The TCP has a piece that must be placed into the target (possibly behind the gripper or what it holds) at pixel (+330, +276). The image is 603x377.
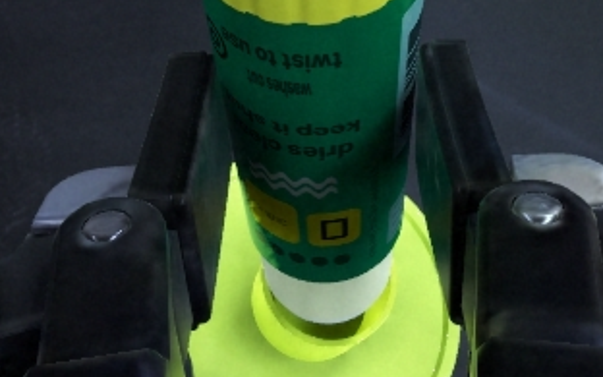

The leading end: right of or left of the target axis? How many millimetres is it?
1.5 mm left

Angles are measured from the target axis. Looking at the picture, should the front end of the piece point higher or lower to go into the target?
higher

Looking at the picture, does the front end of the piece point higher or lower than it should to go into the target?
lower

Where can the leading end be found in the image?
[327, 270]

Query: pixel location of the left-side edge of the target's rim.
[267, 275]

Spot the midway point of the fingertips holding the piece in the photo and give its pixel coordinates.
[320, 101]

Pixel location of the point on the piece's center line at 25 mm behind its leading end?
[324, 212]

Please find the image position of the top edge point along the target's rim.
[329, 216]

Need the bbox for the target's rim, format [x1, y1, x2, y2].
[267, 216, 391, 340]

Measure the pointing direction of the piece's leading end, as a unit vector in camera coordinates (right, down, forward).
[0.05, 0.58, 0.81]

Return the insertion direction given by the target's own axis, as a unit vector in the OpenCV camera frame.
[-0.13, 0.36, 0.92]

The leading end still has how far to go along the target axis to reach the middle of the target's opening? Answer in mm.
6.3 mm

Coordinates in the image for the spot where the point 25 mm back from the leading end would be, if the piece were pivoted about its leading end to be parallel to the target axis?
[348, 242]

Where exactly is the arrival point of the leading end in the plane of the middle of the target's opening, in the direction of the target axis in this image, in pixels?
[323, 277]
